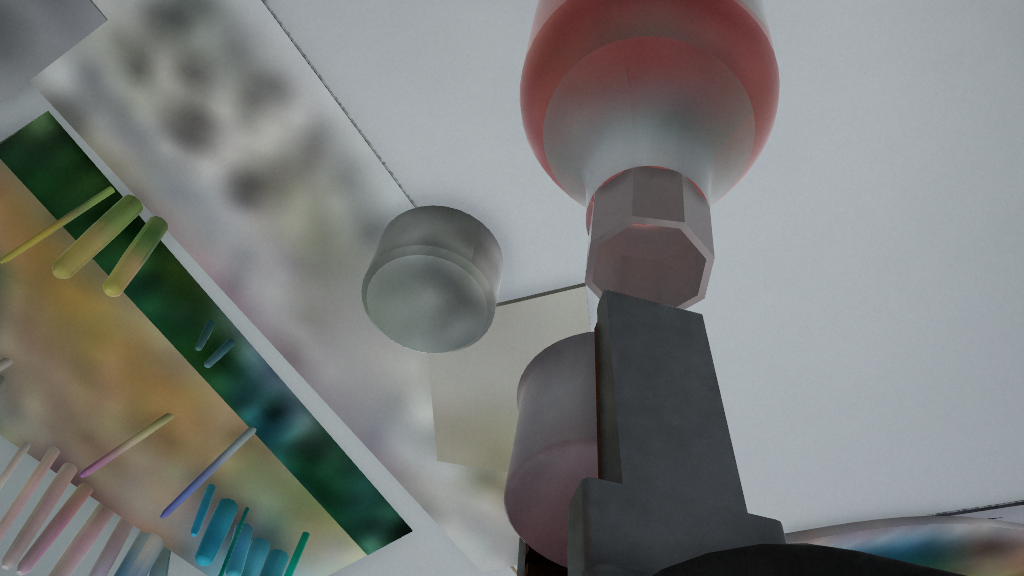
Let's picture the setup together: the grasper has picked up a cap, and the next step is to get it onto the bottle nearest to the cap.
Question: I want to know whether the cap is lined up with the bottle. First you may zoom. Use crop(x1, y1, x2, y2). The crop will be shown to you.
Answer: crop(400, 120, 820, 540)
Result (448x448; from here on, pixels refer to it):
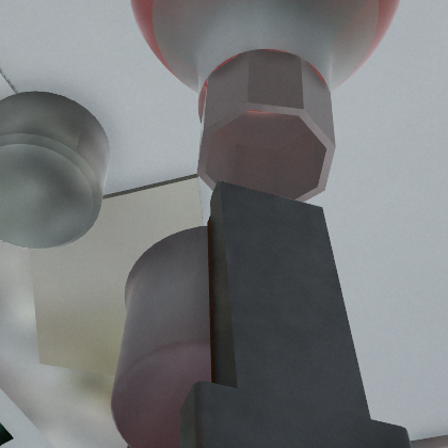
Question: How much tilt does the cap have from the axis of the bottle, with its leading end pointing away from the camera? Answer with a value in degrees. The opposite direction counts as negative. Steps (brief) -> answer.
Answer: Leading end at (227, 305)
10 mm back along its center line: (224, 354)
If it were straight, that would be at (225, 353)
The difference has a component of 0.2 px farther from the camera
At about 4.9 px/mm, that's 0.2 / 4.9 = 0.0 mm
Its rear end leans asin(0.0 / 10) = 0° that way
Final answer: 0
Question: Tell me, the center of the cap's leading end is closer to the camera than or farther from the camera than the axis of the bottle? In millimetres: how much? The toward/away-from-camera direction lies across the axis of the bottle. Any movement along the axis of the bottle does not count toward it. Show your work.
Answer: Leading end at (227, 305), bottle at (264, 160)
Gap along the axis ≈ 32.4 mm
Pushed straight on, it lands at (233, 179)
Its miss has a component of 19.4 px farther from the camera
Scale that way ≈ 4.62 px/mm
Offset = 19.4 / 4.62 = 4.2 mm
Final answer: Farther, 4.2 mm
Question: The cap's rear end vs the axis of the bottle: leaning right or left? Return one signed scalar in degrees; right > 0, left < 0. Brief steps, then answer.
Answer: Leading end at (227, 305)
10 mm back along its center line: (224, 354)
If it were straight, that would be at (225, 353)
The difference has a component of 1.4 px left
At about 7.01 px/mm, that's 1.4 / 7.01 = 0.2 mm
Its rear end leans asin(0.2 / 10) = 1° that way, so its leading end points right
Final answer: -1
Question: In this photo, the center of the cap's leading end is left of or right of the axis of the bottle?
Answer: Left
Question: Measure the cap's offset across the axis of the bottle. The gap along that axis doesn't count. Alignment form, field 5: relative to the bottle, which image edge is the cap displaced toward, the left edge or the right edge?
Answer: Left edge
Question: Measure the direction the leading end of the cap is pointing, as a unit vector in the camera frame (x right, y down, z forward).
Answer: [0.14, -0.59, 0.79]
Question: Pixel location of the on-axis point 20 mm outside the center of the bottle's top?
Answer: (264, 233)
